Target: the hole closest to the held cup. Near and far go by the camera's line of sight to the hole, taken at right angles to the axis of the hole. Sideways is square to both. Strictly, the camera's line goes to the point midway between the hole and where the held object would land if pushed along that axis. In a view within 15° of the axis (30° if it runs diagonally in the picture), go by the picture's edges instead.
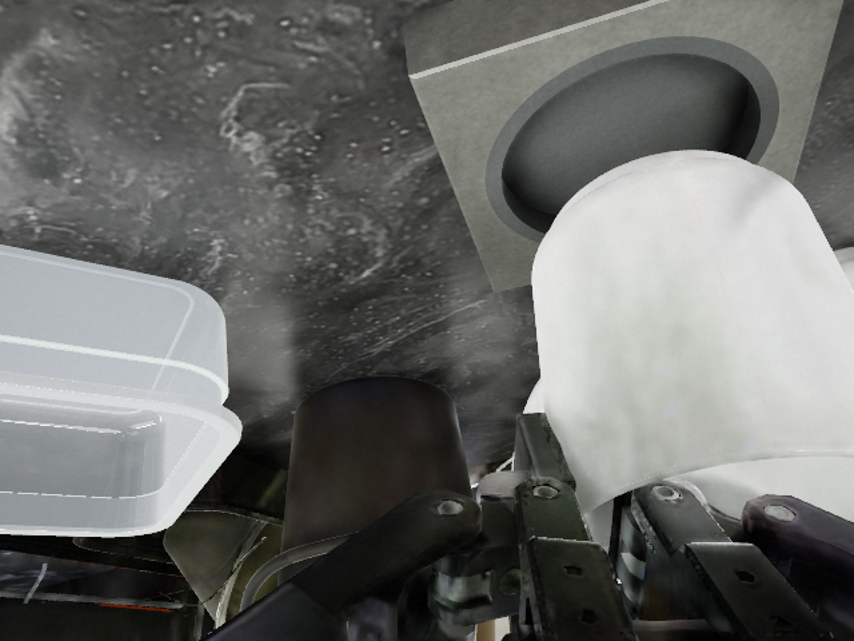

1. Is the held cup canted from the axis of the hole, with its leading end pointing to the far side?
yes

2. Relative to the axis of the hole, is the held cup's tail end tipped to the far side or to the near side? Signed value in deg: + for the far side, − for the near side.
-9

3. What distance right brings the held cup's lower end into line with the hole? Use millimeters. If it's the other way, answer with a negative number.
-1.4

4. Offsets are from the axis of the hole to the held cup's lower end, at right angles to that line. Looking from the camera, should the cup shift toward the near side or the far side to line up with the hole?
Near side

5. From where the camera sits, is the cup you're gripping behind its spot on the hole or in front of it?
Behind
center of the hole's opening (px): (626,161)
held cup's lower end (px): (658,238)
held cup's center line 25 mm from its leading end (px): (676,303)
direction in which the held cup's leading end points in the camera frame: [0.01, -0.79, 0.62]
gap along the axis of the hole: 23.6 mm
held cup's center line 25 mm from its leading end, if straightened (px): (682,310)
